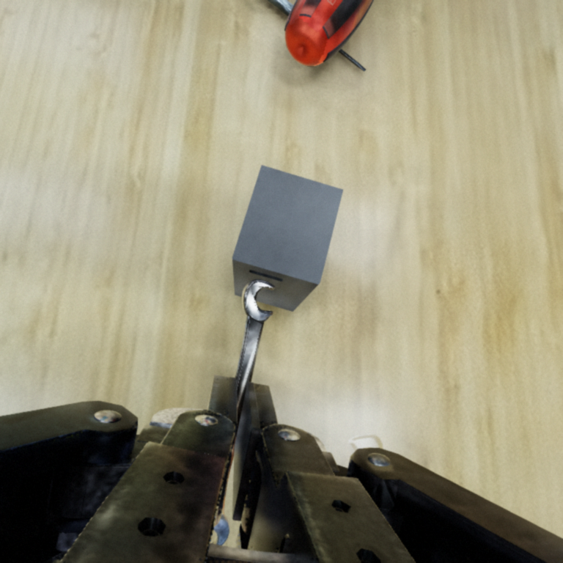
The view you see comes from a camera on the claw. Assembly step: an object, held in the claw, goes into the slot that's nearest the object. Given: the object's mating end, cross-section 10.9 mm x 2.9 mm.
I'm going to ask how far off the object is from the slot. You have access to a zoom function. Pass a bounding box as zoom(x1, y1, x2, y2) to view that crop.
zoom(190, 220, 360, 390)
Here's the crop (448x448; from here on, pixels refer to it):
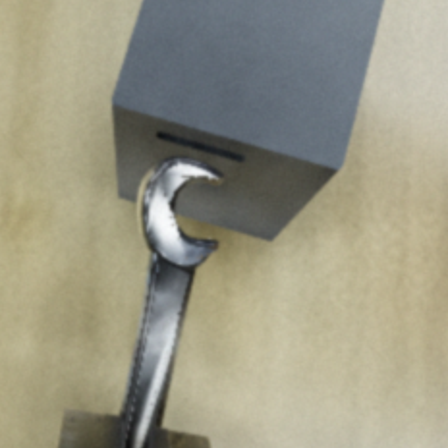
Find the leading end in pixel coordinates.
(193, 158)
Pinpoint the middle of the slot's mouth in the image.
(200, 147)
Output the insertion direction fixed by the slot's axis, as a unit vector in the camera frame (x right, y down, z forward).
[0.26, -0.93, 0.25]
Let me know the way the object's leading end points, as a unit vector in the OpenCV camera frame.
[0.21, -0.98, -0.01]
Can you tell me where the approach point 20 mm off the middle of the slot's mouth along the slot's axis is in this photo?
(156, 302)
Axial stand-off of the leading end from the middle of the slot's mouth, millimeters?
2.5 mm
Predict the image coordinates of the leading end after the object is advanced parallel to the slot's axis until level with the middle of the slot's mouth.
(199, 139)
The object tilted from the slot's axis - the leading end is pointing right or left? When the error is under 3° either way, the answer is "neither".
left
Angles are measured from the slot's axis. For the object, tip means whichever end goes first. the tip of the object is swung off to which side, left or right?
left
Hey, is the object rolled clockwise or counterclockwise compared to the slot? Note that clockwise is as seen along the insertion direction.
clockwise
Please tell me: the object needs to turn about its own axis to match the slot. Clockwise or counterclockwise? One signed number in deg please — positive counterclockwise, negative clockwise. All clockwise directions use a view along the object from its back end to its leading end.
16
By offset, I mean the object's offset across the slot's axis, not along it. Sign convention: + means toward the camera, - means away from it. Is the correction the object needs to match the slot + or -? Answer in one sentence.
The correction is -.
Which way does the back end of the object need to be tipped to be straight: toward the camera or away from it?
The back end needs to be tipped toward the camera.
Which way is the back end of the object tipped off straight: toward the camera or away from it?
The back end is tipped away from the camera.
